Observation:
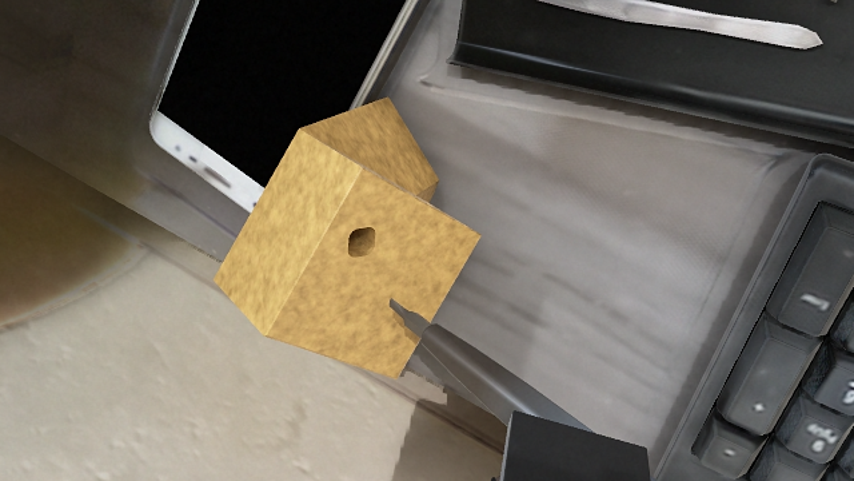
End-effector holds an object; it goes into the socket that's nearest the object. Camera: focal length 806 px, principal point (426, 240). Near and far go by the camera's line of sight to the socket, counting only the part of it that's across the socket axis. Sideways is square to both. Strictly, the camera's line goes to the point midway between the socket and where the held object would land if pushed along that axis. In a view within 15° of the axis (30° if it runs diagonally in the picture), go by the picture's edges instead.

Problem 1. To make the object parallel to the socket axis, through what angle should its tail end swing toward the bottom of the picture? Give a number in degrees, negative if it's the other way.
0

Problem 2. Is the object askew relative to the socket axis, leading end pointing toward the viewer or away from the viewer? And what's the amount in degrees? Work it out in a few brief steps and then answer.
If it were straight, the object would be seen about 43° from end-on
It's seen about 55° from end-on
Its tail end leans 55 - 43 = 12° away from the viewer, so its leading end points toward the viewer
=> Toward, 12°

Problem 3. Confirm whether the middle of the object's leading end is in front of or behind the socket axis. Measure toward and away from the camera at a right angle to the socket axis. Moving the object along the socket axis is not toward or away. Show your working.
Leading end at (389, 301), socket at (361, 242)
Gap along the axis ≈ 28.1 mm
Pushed straight in, it lands at (334, 257)
Its miss has a component of 12.2 px toward the viewer
Scale that way ≈ 2.86 px/mm
Offset = 12.2 / 2.86 = 4.3 mm
=> In front

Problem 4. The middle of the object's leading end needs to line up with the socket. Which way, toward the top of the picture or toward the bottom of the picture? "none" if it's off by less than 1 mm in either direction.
Up

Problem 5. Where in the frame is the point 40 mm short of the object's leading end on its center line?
(507, 397)

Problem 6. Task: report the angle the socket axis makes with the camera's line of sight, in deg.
39°

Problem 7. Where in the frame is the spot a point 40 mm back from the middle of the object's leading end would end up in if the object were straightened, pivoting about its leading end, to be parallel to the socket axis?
(491, 384)
